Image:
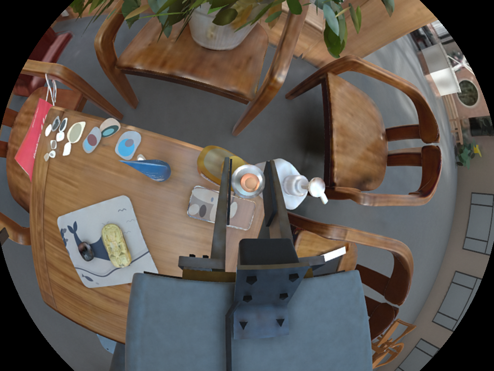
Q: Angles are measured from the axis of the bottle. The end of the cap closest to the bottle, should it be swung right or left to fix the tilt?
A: It should be swung left.

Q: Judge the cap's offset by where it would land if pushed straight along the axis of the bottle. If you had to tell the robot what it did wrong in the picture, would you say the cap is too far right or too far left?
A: I'd say it's too far right.

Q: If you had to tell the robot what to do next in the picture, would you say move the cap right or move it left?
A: I'd say move it left.

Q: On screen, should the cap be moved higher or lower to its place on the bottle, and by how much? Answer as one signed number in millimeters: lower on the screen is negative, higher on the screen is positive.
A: +13.6 mm

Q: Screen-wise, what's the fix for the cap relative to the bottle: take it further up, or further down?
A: Take it further up on the screen.

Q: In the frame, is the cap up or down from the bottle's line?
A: It's down from the line in the frame.
